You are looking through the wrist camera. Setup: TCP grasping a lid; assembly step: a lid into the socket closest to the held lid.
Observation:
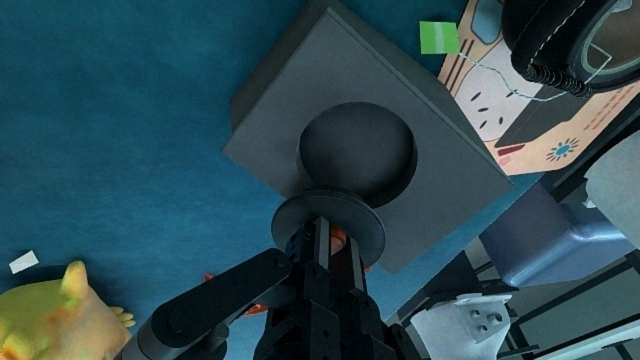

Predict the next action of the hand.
Swing the lid's rear end 5° right and 8° to the near side, pivoting on its leading end. Shift the lid 12.7 mm right and 32.7 mm to the near side. Then guide it straight in.
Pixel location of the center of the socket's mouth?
(355, 161)
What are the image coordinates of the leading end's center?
(330, 218)
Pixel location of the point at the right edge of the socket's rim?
(417, 163)
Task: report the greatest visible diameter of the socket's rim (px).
122 px
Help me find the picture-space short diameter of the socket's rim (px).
109 px
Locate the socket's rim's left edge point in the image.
(295, 158)
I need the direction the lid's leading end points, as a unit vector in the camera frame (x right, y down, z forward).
[0.17, -0.59, 0.79]
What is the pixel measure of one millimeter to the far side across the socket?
1.6
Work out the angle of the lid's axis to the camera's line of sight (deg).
44°
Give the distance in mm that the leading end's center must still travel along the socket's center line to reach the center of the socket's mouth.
9.5 mm
